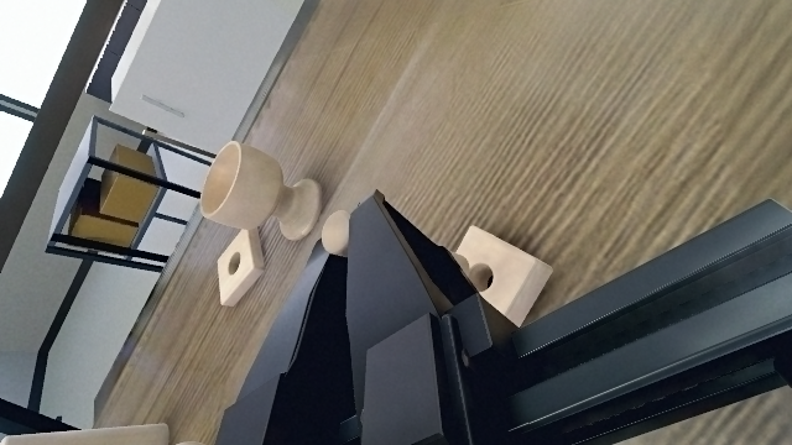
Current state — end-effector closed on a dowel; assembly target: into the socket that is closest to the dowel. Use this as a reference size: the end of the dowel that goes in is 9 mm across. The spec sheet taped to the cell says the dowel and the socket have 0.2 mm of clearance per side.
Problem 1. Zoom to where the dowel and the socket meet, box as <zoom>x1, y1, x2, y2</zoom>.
<zoom>430, 230, 560, 360</zoom>
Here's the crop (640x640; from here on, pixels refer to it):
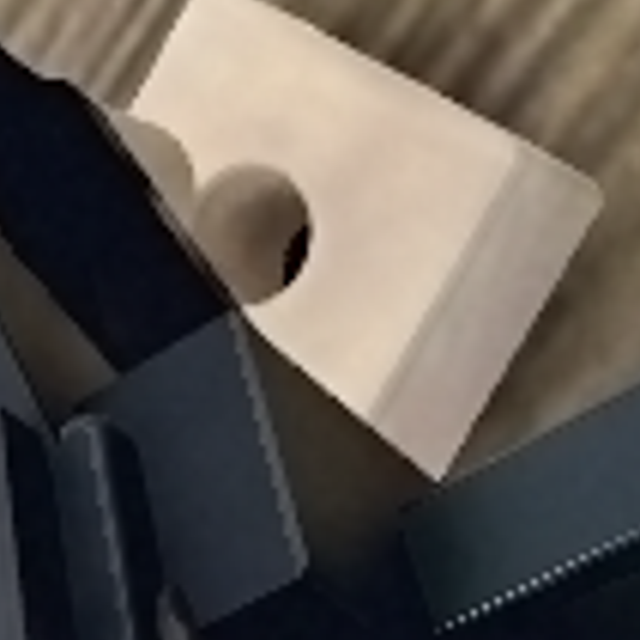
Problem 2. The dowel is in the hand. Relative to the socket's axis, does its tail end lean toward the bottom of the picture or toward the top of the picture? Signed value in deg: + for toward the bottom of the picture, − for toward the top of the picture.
1
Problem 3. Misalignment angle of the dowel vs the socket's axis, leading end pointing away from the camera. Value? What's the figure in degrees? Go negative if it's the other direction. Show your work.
If it were straight, the dowel would be seen about 35° from end-on
It's seen about 30° from end-on
Its tail end leans 35 - 30 = 5° nearer to the camera, so its leading end points further from the camera
=> 5
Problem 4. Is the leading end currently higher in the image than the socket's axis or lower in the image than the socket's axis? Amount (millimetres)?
0.2 mm lower
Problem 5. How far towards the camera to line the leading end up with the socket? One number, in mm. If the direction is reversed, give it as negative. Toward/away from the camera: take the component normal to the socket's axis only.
-4.1
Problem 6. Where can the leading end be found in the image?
(131, 194)
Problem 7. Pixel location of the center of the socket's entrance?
(243, 233)
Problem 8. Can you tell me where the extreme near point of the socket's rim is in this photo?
(304, 255)
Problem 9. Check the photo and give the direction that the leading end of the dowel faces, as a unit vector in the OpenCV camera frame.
[0.61, 0.25, 0.75]
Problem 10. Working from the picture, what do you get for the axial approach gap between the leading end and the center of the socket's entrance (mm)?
20.4
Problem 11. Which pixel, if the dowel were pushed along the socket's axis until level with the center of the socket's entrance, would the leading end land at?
(291, 253)
